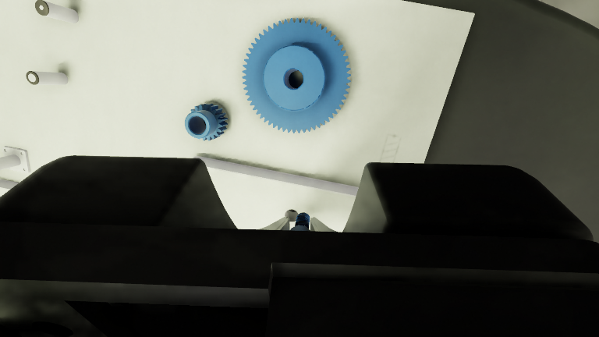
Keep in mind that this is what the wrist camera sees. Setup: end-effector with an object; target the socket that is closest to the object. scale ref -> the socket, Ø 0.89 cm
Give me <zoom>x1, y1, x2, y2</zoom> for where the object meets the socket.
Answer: <zoom>240, 150, 340, 250</zoom>
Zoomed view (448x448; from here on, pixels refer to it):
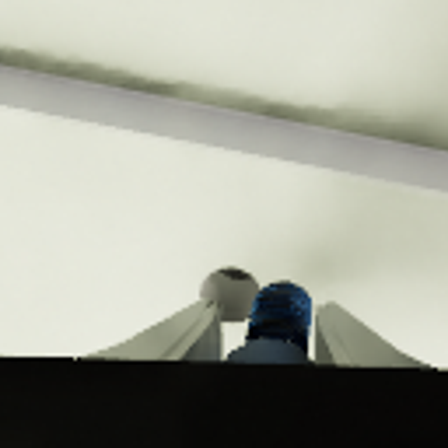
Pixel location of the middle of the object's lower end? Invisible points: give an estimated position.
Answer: [283, 305]
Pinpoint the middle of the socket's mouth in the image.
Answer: [230, 295]
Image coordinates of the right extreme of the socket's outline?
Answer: [261, 301]
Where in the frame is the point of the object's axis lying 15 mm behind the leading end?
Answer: [273, 362]
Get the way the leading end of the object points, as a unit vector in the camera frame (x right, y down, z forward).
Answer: [0.10, -0.29, 0.95]
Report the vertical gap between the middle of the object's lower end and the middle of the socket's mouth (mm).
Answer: 8.7 mm
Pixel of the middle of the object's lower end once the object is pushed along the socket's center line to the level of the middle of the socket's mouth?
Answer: [287, 276]
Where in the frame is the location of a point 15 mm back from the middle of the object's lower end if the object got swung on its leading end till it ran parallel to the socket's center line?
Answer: [275, 363]
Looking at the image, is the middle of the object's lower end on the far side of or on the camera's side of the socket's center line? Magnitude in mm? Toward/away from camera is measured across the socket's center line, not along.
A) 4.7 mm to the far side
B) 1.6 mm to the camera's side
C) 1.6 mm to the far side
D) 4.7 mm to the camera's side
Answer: D
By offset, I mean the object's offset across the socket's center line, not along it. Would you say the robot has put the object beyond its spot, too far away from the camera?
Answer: No
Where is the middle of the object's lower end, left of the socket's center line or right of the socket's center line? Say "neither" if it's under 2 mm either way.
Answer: Right
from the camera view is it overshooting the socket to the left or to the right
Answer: to the right
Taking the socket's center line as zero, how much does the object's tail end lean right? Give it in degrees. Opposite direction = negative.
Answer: -1
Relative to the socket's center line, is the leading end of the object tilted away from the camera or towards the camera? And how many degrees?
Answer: 0°
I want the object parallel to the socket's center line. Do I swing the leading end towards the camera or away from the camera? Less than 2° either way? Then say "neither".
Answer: neither
